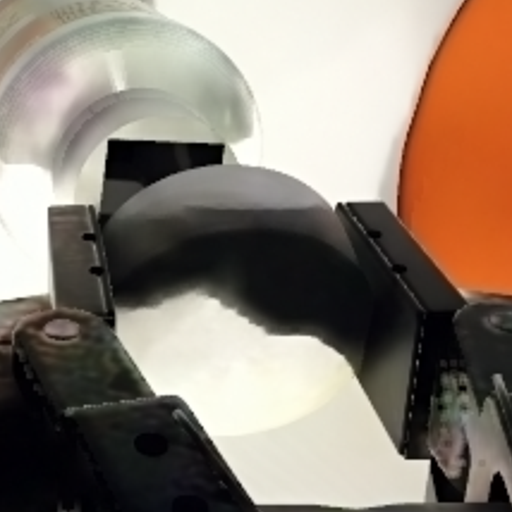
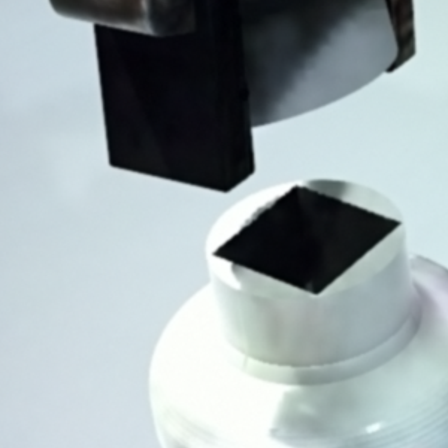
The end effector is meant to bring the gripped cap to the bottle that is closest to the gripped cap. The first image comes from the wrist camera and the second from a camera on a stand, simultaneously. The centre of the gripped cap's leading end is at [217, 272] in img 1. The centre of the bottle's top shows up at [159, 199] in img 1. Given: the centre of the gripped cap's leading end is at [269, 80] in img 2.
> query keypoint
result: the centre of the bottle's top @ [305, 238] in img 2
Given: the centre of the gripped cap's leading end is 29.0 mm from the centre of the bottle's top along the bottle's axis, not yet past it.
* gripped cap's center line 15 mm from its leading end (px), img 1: [235, 338]
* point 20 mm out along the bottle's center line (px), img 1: [193, 241]
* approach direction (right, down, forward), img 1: [-0.12, -0.31, 0.94]
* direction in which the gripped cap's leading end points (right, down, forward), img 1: [0.01, -0.54, 0.84]
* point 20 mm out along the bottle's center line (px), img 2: [289, 130]
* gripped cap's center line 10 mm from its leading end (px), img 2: [252, 18]
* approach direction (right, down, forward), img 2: [0.11, 0.78, 0.62]
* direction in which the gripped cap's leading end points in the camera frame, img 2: [0.25, 0.89, 0.39]
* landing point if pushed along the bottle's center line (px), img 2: [294, 239]
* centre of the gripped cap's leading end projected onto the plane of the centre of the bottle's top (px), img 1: [164, 206]

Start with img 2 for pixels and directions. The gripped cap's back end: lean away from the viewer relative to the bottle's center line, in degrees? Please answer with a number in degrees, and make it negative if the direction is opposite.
15

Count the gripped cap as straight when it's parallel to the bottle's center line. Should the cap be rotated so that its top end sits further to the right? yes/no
yes

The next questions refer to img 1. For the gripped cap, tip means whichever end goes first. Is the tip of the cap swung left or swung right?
It's swung right.

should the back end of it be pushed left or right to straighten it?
right
